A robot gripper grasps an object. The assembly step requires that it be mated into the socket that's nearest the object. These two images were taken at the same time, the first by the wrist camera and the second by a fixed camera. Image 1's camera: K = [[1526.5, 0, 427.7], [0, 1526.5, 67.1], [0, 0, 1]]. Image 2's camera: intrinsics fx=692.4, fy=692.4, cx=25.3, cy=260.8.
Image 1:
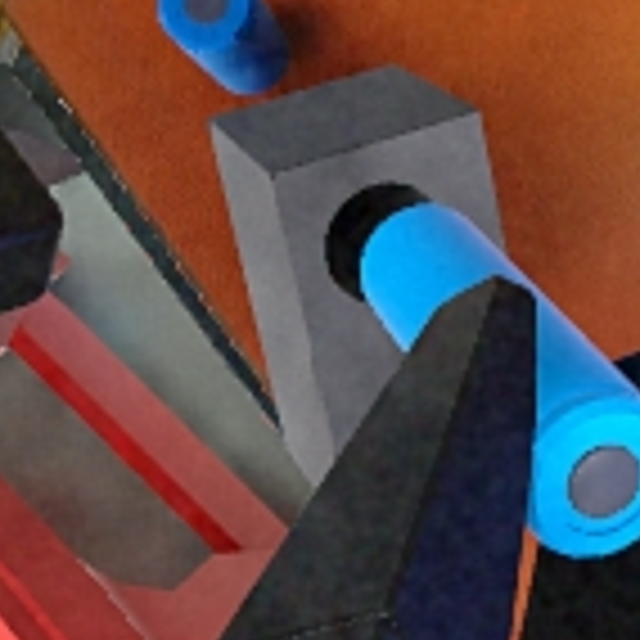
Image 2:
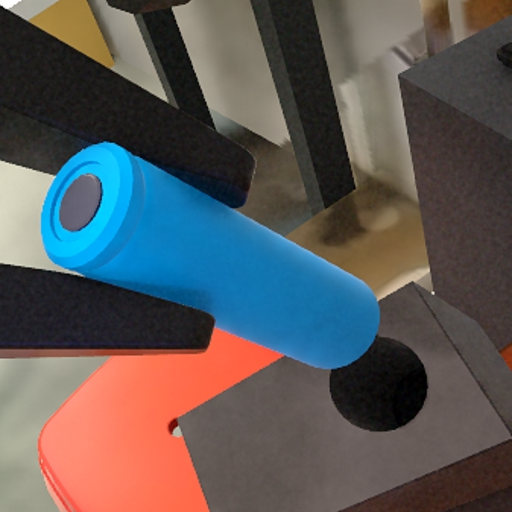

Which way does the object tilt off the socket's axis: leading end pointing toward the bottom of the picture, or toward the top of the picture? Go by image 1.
up
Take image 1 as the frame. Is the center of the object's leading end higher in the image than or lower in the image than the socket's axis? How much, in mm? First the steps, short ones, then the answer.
Leading end at (420, 262), socket at (385, 243)
Gap along the axis ≈ 22.5 mm
Pushed straight in, it lands at (355, 209)
Its miss has a component of 37.8 px toward the top of the picture
Scale that way ≈ 7.69 px/mm
Offset = 37.8 / 7.69 = 4.9 mm
Final answer: higher, 4.9 mm
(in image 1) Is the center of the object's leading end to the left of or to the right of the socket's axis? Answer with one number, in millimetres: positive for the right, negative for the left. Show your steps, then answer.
Leading end at (420, 262), socket at (385, 243)
Gap along the axis ≈ 22.5 mm
Pushed straight in, it lands at (355, 209)
Its miss has a component of 30.0 px to the left
Scale that way ≈ 7.61 px/mm
Offset = 30.0 / 7.61 = 3.9 mm
Final answer: -3.9
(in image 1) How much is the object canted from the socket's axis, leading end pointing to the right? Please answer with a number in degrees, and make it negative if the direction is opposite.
3
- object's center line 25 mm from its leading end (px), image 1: (498, 355)
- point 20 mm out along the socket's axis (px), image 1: (444, 293)
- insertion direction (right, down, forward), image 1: [-0.36, -0.18, 0.91]
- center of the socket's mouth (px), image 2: (376, 383)
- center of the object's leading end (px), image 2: (333, 322)
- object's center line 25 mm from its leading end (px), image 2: (225, 271)
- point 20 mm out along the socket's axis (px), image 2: (317, 361)
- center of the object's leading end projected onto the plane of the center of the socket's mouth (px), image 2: (398, 352)
